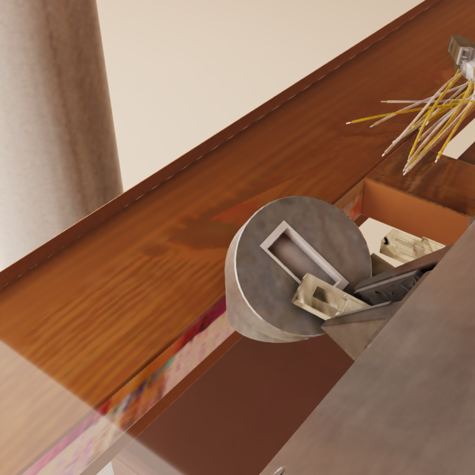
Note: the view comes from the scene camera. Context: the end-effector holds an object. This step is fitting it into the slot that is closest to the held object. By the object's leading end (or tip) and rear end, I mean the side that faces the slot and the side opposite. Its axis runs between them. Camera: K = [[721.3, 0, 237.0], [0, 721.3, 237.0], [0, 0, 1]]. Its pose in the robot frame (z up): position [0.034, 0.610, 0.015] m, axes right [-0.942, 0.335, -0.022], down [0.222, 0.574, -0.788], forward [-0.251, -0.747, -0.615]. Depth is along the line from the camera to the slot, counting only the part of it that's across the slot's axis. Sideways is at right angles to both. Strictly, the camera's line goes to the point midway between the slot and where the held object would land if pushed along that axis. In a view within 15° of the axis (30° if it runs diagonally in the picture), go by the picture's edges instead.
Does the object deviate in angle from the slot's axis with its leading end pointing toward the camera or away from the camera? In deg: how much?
2° away
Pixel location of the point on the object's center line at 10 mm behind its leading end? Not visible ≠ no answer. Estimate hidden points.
[337, 302]
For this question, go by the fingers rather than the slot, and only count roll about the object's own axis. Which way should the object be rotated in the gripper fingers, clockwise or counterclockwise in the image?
Clockwise
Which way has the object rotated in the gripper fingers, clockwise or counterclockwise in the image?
Counterclockwise
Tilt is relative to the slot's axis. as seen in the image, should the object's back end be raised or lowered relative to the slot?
it should be lowered.
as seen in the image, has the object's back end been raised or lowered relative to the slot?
it's been raised.
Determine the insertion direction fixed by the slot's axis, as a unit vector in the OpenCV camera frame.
[-0.20, 0.21, 0.96]
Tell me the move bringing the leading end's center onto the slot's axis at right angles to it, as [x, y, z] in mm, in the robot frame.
[2.7, -13.8, 12.2]
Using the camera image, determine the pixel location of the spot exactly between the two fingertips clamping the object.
[363, 326]
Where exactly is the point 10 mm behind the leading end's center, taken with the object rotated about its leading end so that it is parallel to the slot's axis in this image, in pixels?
[339, 303]
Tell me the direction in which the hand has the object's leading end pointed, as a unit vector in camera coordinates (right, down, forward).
[-0.14, 0.27, 0.95]
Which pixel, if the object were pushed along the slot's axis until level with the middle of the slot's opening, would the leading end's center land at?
[324, 309]
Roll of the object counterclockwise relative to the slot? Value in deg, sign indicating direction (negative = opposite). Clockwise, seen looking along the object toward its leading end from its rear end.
16
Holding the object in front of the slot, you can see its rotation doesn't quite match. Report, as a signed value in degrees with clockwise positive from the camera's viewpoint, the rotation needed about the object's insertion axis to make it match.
+16 degrees
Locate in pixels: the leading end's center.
[330, 307]
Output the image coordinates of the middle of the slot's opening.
[304, 264]
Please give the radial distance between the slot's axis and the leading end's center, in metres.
0.0186
